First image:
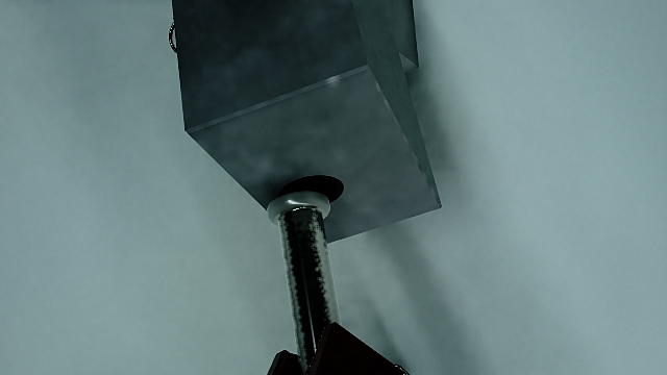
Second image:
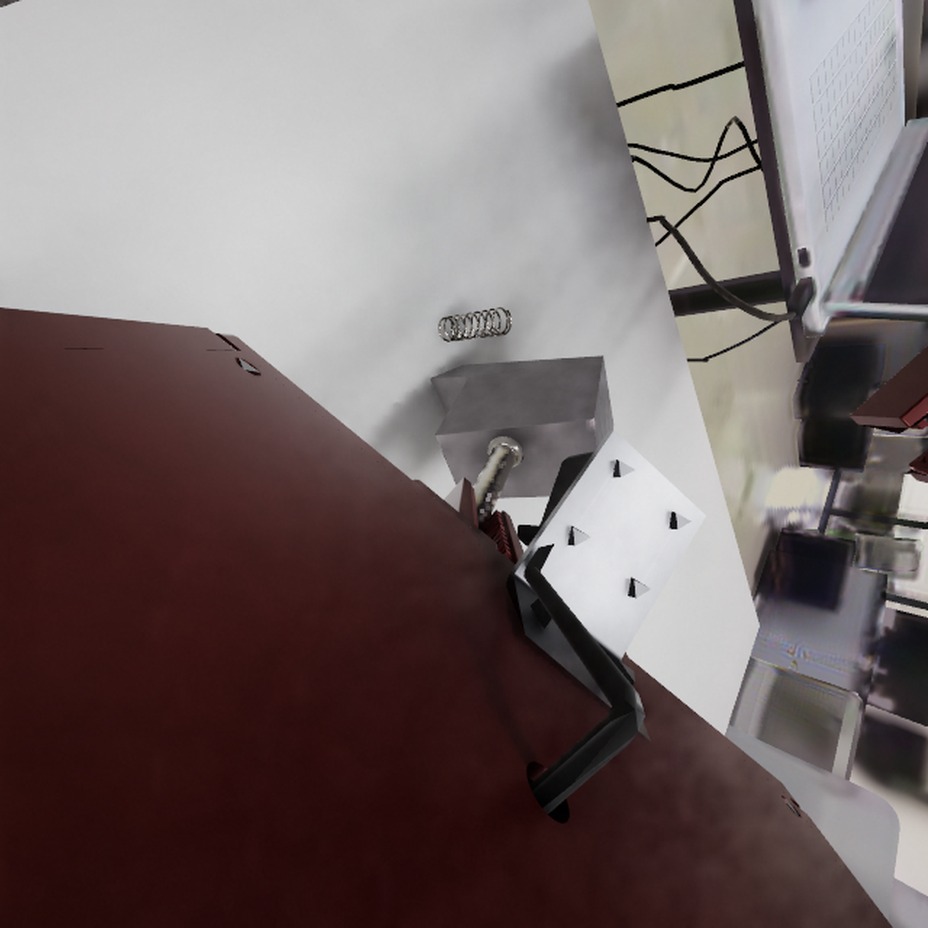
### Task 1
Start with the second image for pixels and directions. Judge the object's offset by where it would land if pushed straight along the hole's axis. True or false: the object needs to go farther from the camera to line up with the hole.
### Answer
True
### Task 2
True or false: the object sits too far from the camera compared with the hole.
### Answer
False
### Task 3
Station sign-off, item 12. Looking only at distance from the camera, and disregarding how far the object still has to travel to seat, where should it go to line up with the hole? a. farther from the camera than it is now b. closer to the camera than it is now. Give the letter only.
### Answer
a
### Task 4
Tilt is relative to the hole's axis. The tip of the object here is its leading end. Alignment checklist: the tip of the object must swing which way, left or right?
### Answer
left
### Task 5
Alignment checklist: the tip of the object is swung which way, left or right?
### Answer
right
